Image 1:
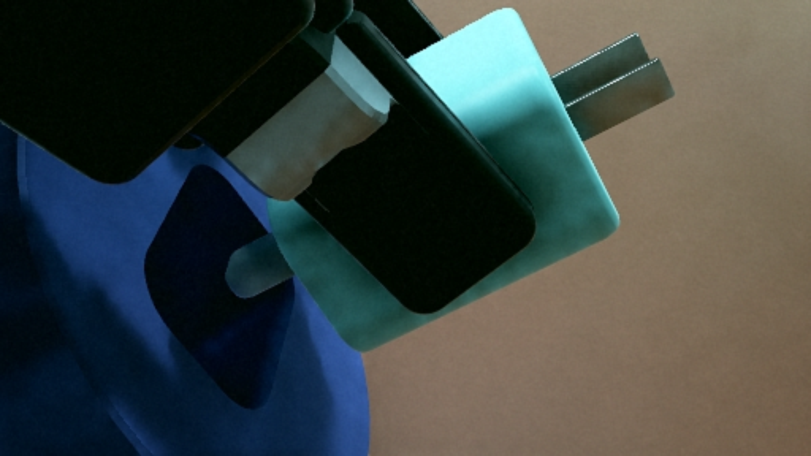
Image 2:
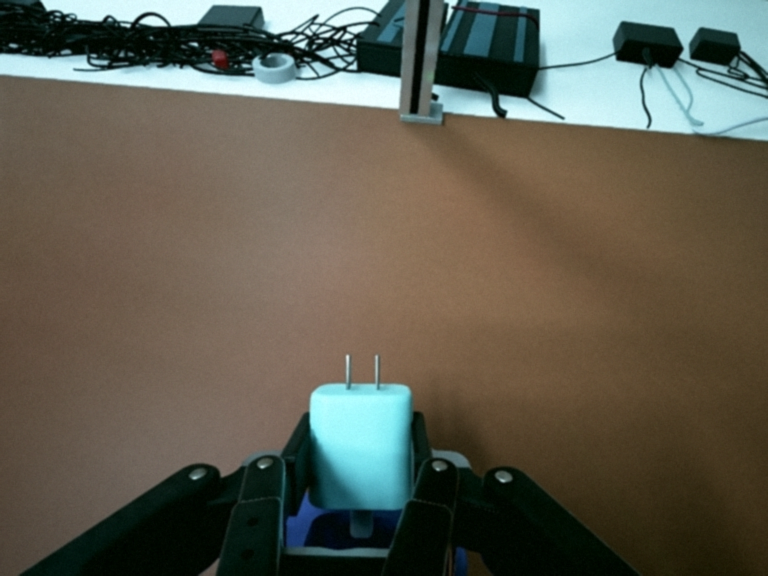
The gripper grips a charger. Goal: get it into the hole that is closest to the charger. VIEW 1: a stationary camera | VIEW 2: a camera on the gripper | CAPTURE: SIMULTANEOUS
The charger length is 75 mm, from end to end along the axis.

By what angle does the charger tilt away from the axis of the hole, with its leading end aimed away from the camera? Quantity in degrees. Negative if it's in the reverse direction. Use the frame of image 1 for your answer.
-5.2

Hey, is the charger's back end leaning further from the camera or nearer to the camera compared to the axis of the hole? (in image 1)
Further

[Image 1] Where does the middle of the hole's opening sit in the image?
(229,278)

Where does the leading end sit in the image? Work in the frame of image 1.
(232,279)

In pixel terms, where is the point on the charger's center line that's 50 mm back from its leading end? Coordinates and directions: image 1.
(507,138)

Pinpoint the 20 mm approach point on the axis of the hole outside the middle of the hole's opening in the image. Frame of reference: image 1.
(330,225)

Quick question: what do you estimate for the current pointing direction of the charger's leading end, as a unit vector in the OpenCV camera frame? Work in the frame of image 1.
[-0.87, 0.44, 0.20]

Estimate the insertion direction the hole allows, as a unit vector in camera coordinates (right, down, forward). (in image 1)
[-0.85, 0.43, 0.29]

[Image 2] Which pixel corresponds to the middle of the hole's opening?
(360,537)

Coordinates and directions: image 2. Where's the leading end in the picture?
(361,535)

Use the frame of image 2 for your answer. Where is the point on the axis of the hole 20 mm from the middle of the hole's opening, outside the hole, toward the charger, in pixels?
(364,487)

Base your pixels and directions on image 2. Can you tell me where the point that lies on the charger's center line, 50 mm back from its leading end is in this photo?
(362,412)

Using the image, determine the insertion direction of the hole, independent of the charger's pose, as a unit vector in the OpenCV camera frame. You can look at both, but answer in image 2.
[-0.09, 0.99, -0.06]

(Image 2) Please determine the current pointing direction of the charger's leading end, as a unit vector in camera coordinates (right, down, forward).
[-0.01, 0.99, -0.11]

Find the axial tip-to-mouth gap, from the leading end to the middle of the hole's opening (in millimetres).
0.5 mm

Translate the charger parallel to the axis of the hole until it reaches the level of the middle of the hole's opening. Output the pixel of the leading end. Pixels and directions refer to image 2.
(361,537)

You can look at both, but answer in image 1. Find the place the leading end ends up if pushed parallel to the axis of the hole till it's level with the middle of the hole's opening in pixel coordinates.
(229,280)
